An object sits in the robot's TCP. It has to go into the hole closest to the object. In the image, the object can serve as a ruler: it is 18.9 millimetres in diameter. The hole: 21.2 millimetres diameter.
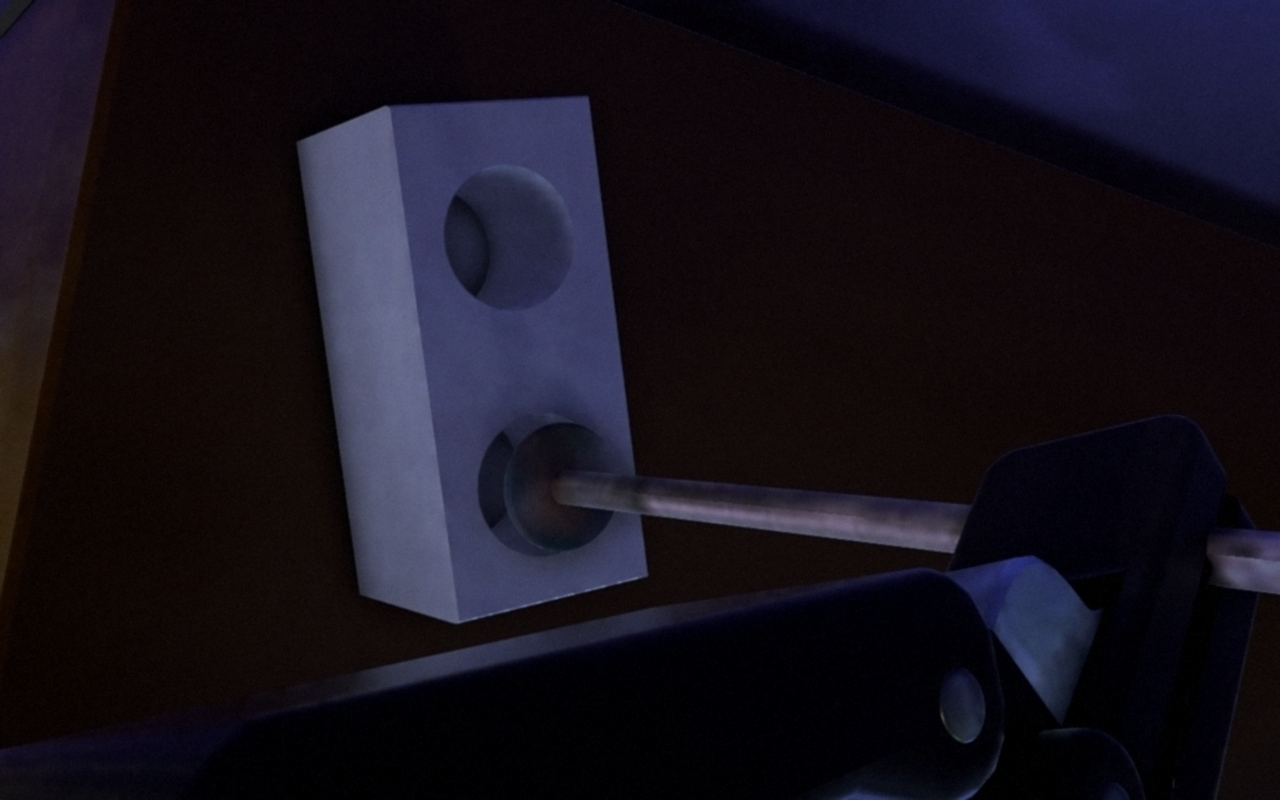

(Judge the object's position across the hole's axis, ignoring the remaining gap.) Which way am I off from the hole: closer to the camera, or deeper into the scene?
Deeper into the scene.

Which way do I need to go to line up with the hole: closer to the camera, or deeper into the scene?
Closer to the camera.
